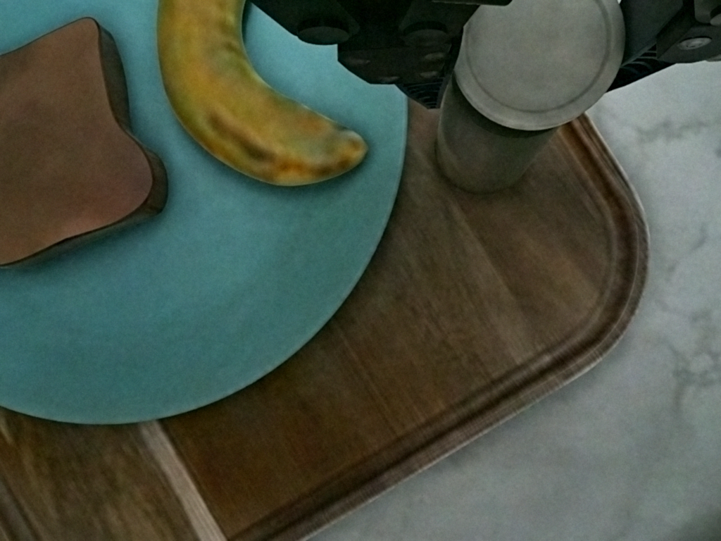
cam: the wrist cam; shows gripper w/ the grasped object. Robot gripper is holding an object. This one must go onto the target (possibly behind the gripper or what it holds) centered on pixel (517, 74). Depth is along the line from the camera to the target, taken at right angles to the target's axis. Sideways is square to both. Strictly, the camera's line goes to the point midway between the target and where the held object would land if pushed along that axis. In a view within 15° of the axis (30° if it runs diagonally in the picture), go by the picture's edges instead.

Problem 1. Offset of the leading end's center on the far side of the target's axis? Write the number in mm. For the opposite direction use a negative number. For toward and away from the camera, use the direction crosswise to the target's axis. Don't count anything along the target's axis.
-3
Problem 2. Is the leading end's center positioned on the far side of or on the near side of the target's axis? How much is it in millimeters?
Near side, 3 mm
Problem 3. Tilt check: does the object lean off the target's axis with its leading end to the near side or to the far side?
Far side
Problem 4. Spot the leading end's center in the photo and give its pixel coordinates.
(533, 47)
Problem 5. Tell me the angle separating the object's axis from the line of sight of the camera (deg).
22°
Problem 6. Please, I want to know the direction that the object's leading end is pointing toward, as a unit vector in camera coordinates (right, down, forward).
[0.07, -0.02, 1.00]
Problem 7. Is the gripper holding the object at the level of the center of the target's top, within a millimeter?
No
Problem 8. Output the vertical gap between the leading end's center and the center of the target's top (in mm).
26 mm
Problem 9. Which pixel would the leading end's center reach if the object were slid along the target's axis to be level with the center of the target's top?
(514, 83)
